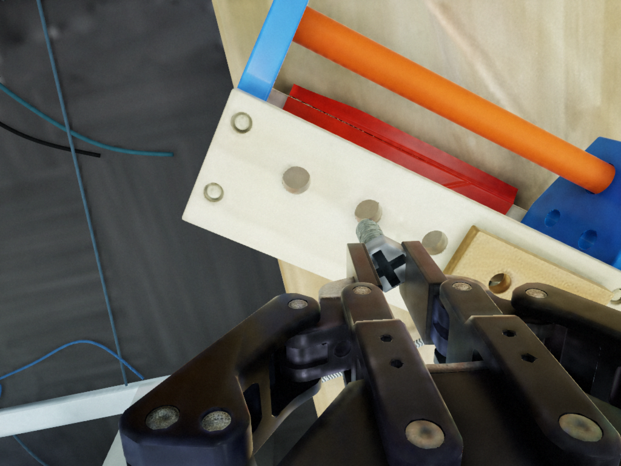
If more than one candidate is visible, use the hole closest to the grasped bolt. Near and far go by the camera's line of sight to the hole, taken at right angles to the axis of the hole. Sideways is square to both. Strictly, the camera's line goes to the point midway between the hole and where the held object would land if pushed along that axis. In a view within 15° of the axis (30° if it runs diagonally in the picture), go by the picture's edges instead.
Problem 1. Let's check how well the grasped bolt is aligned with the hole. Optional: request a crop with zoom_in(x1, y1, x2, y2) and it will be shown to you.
zoom_in(320, 170, 420, 270)
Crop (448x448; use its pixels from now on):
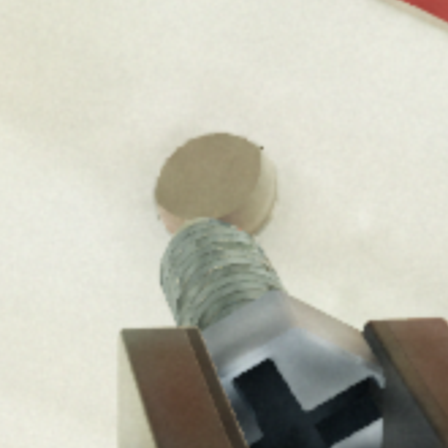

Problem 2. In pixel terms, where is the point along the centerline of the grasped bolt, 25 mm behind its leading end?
[241, 331]

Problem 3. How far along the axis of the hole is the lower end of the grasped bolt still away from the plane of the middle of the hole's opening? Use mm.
18.9 mm

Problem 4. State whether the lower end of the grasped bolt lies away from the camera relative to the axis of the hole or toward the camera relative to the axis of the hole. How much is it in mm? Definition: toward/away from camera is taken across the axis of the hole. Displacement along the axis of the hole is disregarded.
2.3 mm toward

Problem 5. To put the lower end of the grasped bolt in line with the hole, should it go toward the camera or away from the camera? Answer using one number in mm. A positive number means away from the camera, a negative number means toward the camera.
2.3

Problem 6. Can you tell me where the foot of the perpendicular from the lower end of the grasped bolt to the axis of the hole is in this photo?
[246, 250]

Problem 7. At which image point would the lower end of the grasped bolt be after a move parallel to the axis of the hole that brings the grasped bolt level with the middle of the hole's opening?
[175, 191]

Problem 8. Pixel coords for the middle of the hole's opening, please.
[216, 192]

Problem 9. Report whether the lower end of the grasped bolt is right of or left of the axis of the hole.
Left

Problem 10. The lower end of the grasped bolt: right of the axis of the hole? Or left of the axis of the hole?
Left

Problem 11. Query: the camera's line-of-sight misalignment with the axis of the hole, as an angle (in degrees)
21

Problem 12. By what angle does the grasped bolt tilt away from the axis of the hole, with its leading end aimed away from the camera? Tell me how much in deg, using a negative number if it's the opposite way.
2

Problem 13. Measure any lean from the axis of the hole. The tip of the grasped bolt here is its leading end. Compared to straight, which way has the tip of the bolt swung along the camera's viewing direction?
Away from the camera

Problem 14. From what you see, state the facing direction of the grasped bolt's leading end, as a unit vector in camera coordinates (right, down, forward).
[-0.03, -0.32, 0.95]

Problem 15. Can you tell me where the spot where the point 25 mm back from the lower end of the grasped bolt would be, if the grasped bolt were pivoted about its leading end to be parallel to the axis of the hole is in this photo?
[243, 341]

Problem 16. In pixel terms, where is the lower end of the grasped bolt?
[201, 248]
